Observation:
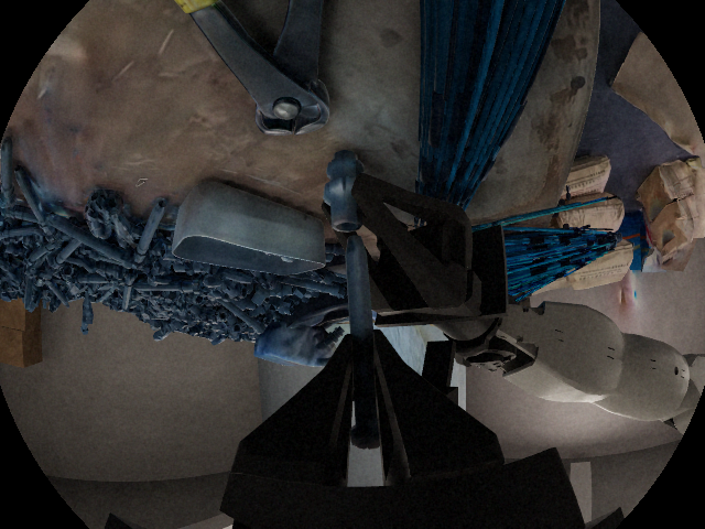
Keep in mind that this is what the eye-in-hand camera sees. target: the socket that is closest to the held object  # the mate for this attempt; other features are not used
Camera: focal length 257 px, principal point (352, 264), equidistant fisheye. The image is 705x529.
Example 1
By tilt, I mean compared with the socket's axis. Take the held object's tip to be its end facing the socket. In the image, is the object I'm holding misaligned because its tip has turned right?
No
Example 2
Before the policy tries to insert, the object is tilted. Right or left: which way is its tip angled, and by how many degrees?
Left, 2 degrees
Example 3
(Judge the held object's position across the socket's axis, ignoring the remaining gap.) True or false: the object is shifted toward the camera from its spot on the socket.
False
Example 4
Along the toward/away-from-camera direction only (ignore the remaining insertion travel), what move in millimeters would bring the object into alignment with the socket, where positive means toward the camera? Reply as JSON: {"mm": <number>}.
{"mm": 2.5}
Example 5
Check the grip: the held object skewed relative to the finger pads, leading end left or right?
left
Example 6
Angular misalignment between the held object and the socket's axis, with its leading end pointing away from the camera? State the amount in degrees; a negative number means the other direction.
1
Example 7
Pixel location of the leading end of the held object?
(354, 237)
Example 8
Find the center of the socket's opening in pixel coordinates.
(347, 226)
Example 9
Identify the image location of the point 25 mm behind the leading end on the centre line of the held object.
(358, 288)
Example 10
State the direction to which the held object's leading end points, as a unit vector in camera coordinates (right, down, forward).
[-0.07, -0.97, 0.25]
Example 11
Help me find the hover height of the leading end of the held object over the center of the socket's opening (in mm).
5.0
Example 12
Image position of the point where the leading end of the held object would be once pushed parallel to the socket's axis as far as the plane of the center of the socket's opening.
(354, 228)
